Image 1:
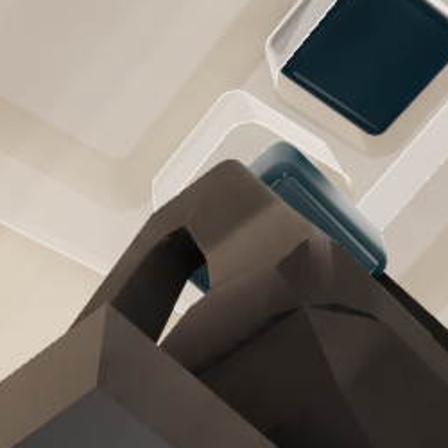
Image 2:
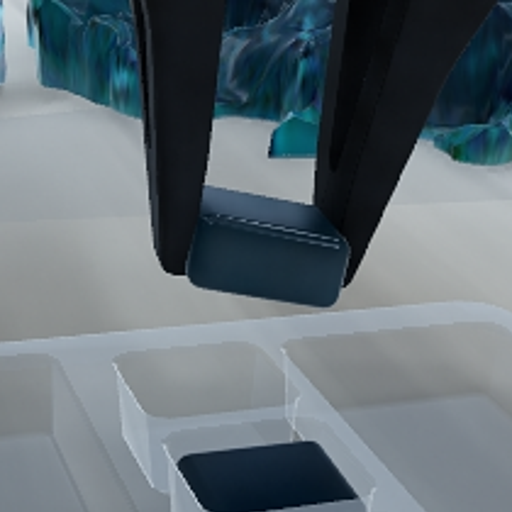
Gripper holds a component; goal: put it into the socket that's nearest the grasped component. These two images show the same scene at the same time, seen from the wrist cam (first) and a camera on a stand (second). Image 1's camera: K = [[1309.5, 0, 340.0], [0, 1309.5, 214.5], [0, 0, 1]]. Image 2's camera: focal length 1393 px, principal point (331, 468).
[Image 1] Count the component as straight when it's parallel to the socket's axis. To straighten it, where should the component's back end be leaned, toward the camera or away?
It should be leaned away from the camera.
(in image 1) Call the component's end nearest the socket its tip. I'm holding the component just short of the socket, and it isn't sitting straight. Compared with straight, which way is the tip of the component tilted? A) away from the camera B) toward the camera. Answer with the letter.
A
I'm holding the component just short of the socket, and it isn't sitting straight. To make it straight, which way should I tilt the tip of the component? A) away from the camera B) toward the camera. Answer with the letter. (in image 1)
B
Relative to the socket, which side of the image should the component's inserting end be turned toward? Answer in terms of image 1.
Left
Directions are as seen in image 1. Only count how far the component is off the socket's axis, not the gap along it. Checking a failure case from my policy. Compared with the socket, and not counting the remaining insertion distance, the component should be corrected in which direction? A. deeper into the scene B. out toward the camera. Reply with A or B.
A
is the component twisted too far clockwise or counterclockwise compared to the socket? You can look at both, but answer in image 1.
clockwise
